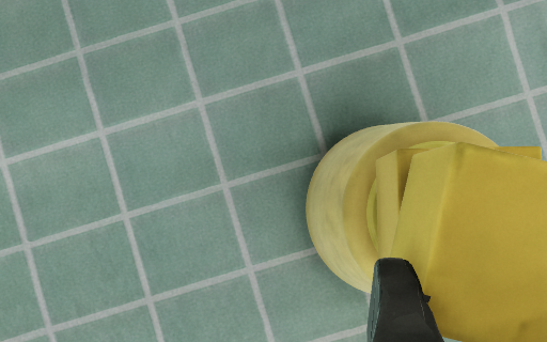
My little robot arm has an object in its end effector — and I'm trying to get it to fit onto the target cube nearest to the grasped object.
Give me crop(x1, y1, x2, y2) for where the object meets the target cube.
crop(247, 42, 547, 342)
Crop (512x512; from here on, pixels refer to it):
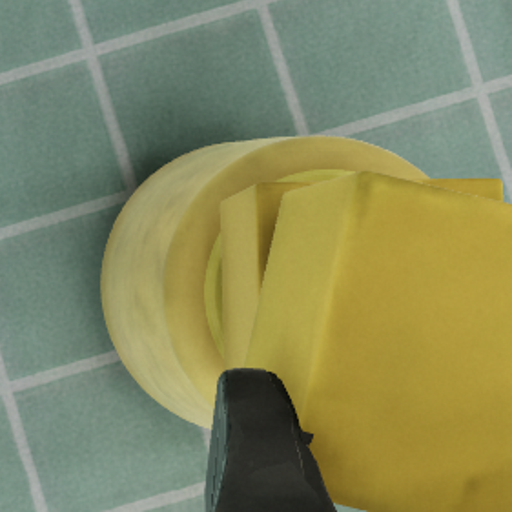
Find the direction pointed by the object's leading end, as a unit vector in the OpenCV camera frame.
[0.01, 0.04, 1.00]
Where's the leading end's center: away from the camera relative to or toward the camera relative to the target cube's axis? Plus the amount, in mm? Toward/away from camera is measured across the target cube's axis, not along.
1 mm toward
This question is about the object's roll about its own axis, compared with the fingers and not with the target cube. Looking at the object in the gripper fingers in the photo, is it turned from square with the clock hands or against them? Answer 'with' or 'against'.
with
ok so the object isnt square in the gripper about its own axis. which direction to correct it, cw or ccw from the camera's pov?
ccw
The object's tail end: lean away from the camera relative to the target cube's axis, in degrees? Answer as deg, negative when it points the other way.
+1
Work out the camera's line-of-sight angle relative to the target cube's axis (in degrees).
18
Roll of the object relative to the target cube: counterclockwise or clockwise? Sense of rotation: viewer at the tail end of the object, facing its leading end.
Clockwise
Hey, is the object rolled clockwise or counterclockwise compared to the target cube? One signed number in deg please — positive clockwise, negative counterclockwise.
+14
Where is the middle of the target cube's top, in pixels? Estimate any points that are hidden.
(383, 300)
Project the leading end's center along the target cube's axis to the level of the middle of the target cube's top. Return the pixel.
(374, 338)
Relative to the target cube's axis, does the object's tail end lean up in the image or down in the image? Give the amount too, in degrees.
1 deg down
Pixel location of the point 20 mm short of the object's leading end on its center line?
(435, 354)
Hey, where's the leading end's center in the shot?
(377, 339)
